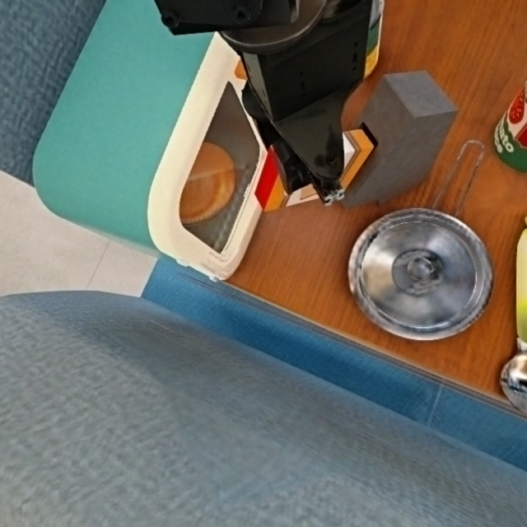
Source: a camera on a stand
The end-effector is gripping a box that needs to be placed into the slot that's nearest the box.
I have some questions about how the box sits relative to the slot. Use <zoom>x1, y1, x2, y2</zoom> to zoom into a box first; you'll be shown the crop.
<zoom>210, 70, 390, 250</zoom>
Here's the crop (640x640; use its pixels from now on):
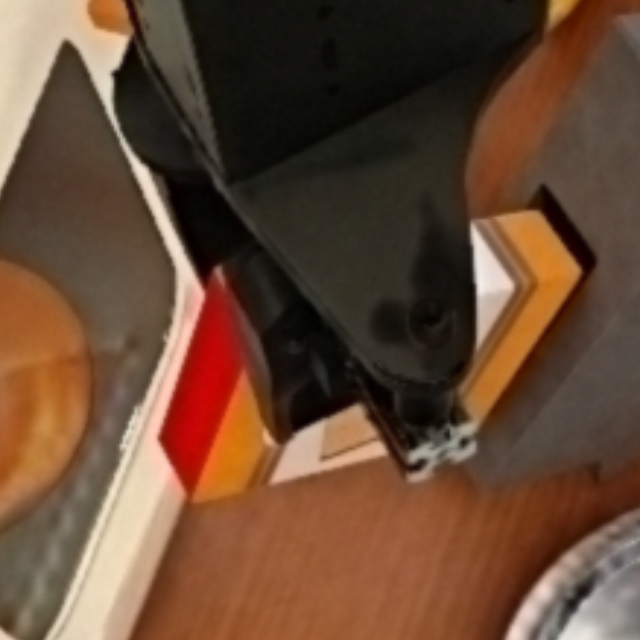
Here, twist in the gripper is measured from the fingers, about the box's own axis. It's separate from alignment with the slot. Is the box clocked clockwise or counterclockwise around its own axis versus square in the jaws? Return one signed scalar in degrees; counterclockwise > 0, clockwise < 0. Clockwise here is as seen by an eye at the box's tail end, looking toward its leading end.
+1
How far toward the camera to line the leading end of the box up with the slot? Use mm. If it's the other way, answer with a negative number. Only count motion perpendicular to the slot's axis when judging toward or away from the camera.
+0.1
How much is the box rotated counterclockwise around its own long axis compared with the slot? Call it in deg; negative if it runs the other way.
+1
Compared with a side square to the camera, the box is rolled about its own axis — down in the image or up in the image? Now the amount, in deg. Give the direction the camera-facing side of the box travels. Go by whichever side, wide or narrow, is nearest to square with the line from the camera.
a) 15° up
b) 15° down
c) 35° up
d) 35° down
c
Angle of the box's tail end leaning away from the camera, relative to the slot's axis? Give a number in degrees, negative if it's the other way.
+1
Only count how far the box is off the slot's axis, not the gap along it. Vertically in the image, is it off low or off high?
Low
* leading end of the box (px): (508, 326)
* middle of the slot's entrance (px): (508, 314)
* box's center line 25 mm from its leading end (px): (410, 348)
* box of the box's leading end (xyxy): [441, 205, 588, 432]
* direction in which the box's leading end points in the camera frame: [0.88, -0.28, 0.38]
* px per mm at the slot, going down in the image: 5.0
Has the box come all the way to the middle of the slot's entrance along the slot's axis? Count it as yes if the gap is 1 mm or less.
yes
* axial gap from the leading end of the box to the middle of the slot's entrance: 0.4 mm
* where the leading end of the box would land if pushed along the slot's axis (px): (509, 326)
